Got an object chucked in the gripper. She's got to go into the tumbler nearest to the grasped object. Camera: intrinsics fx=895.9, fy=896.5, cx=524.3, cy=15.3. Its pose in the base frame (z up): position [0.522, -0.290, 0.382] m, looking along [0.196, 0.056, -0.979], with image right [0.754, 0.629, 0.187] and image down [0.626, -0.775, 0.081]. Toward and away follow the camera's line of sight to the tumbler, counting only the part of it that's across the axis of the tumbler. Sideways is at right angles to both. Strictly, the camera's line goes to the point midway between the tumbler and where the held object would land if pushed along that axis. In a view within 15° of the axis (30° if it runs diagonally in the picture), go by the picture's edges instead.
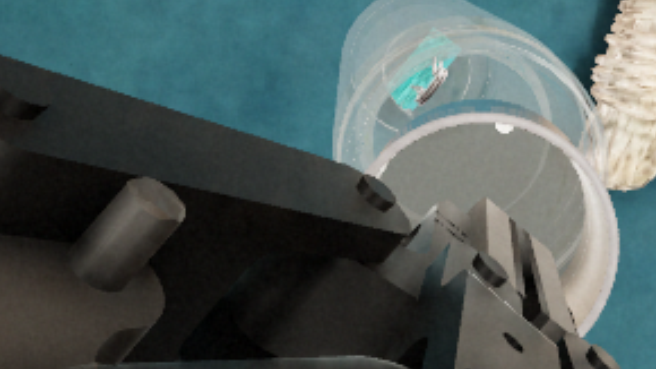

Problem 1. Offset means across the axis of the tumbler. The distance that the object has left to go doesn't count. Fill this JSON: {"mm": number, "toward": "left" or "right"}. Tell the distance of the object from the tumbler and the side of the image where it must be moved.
{"mm": 4, "toward": "right"}

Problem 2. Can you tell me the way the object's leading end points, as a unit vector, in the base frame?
[0.09, 0.09, -0.99]

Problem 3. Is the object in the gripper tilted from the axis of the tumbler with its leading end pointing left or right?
right

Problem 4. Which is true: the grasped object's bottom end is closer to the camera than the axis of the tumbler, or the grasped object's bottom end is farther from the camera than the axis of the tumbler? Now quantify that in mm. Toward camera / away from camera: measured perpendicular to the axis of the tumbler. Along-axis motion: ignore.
2 mm farther

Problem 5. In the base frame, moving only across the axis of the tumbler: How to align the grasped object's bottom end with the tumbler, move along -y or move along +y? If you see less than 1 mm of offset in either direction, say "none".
+y

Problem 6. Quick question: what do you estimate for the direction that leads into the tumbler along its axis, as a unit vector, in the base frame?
[0.00, 0.00, -1.00]
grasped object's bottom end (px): (479, 212)
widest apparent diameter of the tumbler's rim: 242 px
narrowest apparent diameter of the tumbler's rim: 230 px
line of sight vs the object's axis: 18 deg
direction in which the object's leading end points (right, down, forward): [-0.06, -0.09, 0.99]
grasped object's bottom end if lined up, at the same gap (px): (492, 197)
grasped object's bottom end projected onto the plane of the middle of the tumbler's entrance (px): (467, 187)
